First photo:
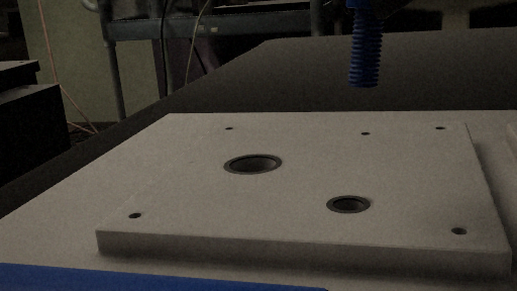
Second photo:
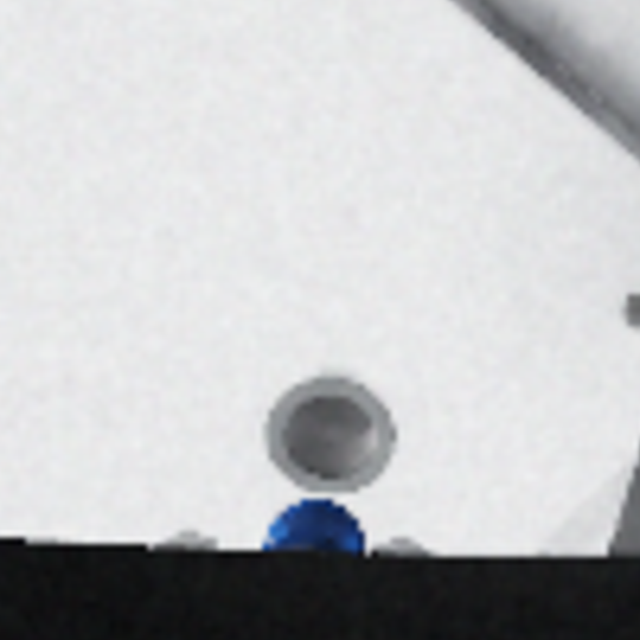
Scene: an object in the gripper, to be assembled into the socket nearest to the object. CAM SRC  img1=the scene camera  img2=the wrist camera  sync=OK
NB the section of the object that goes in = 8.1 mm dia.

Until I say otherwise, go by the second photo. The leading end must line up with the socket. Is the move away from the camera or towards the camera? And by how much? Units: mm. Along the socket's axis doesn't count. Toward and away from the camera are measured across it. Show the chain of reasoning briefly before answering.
The second photo: leading end at x=316, y=543, socket at x=330, y=436
The first photo: leading end at x=362, y=85, socket at x=348, y=204
Let g be the gap along the axis, d the offset away from the second photo's camera, and s the offset to the right in the second photo
s ≈ 0.4 mm
In the second photo it looks 8.8 mm out along the axis: 0.4 g + 0.92 d = 8.8
In the first photo it looks 31.7 mm out along the axis: 0.91 g - 0.18 d - 0.37 s = 31.7
Solving: g = 34.0 mm, d = -5.2 mm
=> 5.2 mm away

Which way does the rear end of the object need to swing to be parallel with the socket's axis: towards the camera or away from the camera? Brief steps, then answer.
If it were straight, the object would be seen about 26° from end-on
It's seen about 18° from end-on
Its rear end leans 26 - 18 = 8° towards the camera, so its leading end points away from the camera
=> Away
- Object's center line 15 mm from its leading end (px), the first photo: x=368, y=29
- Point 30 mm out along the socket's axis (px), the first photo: x=345, y=102
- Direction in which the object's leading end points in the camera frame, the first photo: [-0.05, 0.97, 0.25]
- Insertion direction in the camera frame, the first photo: [0.08, 0.95, 0.30]
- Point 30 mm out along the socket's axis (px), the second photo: x=306, y=575
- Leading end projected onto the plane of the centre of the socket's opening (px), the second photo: x=341, y=389
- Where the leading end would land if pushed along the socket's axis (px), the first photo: x=364, y=201

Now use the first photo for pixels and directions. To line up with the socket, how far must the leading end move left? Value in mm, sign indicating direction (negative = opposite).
+4.7

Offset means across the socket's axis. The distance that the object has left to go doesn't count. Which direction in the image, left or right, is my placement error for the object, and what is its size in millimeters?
Right, 4.7 mm
